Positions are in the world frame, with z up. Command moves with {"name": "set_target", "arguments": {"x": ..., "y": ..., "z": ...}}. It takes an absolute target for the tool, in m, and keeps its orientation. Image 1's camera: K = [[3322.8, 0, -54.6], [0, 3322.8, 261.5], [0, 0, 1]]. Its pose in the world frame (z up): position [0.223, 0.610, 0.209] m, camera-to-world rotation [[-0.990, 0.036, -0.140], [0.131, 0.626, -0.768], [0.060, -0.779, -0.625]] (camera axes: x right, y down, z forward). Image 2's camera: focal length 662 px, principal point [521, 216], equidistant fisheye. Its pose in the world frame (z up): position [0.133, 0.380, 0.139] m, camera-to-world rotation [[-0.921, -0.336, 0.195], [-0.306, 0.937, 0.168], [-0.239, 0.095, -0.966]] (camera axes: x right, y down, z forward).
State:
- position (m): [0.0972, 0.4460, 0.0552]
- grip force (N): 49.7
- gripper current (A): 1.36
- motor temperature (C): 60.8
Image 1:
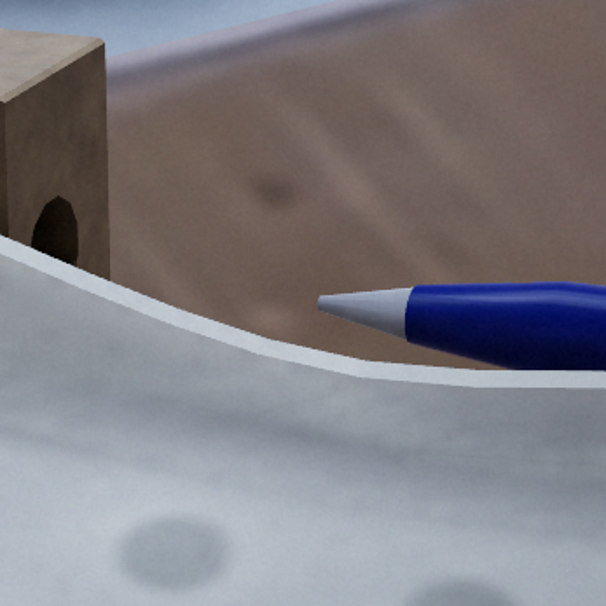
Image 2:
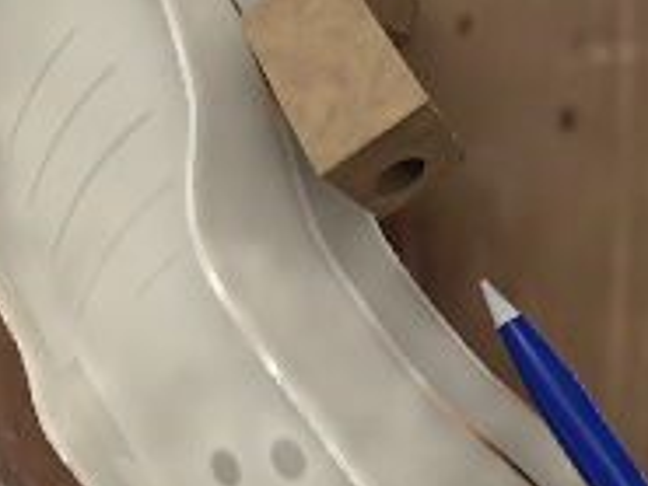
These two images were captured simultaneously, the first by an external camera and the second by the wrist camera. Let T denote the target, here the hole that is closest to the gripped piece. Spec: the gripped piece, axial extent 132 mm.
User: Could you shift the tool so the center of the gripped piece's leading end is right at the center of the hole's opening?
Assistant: {"name": "set_target", "arguments": {"x": 0.1171, "y": 0.4352, "z": 0.0524}}

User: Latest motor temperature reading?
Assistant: 60.8 C

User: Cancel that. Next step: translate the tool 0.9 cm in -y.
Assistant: {"name": "set_target", "arguments": {"x": 0.0972, "y": 0.4370, "z": 0.0552}}
